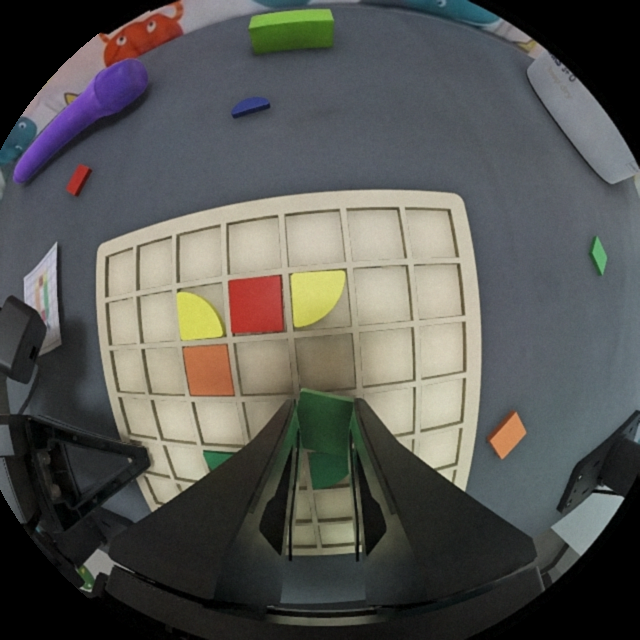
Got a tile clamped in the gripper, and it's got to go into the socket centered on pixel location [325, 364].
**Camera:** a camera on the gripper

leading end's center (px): (325, 421)
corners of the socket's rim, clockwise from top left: (294, 338), (352, 333), (356, 388), (300, 393)
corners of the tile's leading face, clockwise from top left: (302, 387), (362, 400), (346, 451), (289, 439)
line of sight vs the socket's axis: 12.2°
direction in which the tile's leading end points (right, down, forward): [0.02, -0.02, 1.00]
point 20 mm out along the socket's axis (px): (326, 375)
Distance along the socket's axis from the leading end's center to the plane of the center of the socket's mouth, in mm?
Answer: Unclear when looking along the axis: about 11 to 24 mm. A side view would settle it.
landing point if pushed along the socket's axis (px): (324, 407)
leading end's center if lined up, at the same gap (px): (326, 373)
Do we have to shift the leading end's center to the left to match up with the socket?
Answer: no
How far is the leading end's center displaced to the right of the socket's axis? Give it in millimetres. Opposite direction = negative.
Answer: -1
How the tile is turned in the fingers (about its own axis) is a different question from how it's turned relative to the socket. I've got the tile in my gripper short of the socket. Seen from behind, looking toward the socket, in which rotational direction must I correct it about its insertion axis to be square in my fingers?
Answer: Counter-clockwise
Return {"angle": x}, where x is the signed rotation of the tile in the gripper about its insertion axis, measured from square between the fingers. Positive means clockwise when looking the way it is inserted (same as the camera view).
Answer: {"angle": 13.8}
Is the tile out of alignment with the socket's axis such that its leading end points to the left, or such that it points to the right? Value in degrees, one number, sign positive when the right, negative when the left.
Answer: 0.5
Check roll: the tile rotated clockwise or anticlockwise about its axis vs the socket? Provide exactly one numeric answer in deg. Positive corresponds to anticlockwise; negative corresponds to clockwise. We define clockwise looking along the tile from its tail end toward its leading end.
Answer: -18.2
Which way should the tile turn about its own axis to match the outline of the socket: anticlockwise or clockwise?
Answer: anticlockwise
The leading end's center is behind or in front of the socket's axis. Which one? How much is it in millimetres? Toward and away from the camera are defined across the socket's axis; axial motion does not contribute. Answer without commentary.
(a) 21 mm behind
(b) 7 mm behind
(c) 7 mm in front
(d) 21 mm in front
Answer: a
